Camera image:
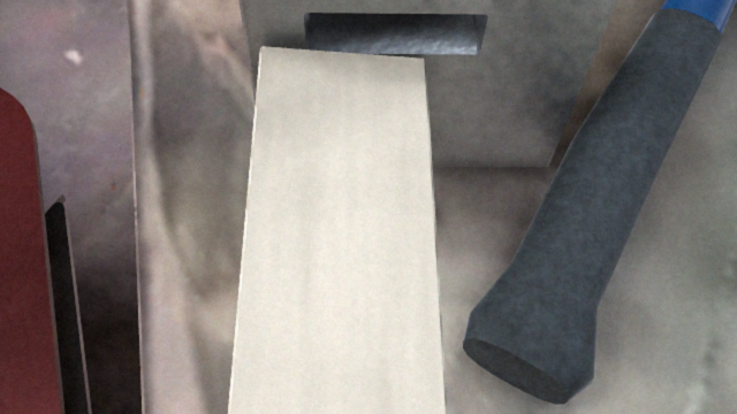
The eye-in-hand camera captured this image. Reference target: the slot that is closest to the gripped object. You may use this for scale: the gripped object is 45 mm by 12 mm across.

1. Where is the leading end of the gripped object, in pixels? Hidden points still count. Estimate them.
[342, 65]
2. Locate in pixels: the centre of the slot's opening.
[394, 34]
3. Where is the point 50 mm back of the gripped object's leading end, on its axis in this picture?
[340, 221]
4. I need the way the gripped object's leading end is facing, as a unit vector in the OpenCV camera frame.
[-0.01, -0.86, 0.52]
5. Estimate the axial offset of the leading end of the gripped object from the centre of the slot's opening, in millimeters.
3 mm
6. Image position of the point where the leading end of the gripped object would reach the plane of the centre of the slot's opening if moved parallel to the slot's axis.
[342, 58]
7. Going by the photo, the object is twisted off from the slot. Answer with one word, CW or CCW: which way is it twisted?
CW
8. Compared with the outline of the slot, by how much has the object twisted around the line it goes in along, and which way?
Clockwise, 5°.
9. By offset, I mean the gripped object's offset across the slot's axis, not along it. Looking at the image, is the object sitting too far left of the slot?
Yes
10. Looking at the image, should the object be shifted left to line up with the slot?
No
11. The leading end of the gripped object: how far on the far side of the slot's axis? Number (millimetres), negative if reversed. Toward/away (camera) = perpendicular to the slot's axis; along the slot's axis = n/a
9
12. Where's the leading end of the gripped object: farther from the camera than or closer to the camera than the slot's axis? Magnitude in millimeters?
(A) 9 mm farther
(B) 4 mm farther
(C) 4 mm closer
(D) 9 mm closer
A
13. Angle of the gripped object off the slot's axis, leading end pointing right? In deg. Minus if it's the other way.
0
